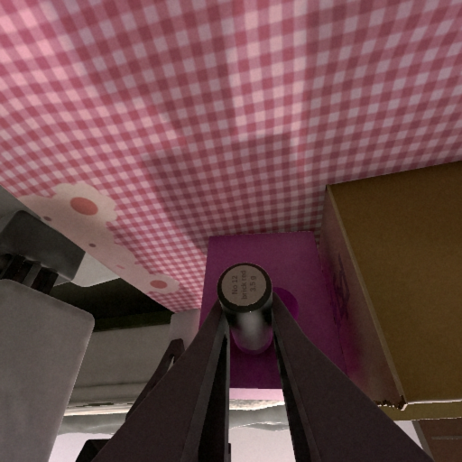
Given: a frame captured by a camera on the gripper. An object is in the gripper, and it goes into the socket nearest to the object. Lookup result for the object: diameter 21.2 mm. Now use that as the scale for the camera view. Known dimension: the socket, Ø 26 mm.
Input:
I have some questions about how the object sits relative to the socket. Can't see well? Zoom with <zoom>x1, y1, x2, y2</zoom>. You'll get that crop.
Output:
<zoom>150, 262, 350, 462</zoom>
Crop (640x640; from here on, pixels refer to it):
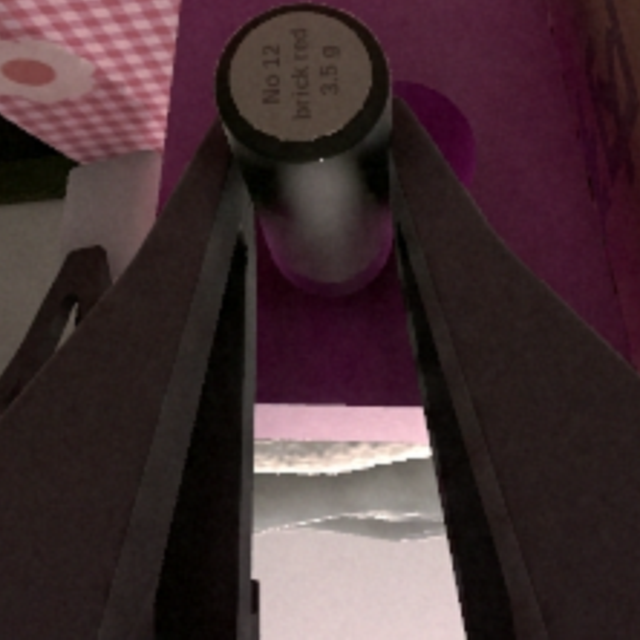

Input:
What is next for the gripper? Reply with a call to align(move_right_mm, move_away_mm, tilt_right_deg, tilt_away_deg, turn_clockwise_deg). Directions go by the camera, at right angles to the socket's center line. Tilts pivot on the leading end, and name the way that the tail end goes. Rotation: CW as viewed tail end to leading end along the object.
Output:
align(13.1, 15.4, 1, -1, 0)
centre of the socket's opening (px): (402, 146)
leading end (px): (329, 228)
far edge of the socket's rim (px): (399, 81)
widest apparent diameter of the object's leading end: 129 px
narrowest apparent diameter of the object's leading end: 125 px
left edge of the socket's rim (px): (330, 145)
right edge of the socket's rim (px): (476, 147)
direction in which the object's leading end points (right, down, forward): [0.13, 0.66, 0.74]
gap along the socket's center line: 2 mm
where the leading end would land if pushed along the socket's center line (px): (329, 232)
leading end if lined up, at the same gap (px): (403, 142)
